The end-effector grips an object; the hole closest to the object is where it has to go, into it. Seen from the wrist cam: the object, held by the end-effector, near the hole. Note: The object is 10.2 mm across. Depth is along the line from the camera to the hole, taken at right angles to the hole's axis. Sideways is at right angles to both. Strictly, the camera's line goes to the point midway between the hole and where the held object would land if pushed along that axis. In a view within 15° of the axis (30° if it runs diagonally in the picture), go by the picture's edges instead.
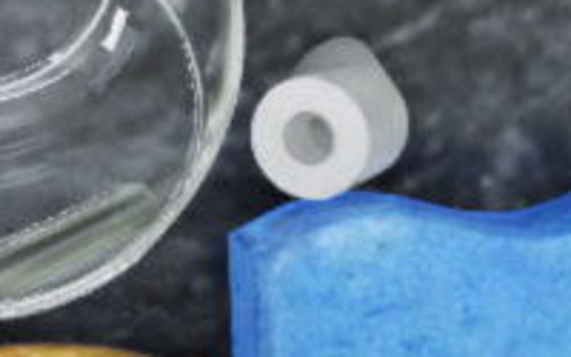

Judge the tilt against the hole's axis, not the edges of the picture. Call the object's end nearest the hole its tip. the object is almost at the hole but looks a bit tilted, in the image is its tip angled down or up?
its tip is angled up.

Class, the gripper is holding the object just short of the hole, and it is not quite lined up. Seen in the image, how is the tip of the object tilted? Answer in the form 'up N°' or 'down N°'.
up 2°

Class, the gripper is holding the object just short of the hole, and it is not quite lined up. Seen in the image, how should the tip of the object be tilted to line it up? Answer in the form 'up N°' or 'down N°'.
down 2°

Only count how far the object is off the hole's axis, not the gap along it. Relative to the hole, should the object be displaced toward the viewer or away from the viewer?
Away from the viewer
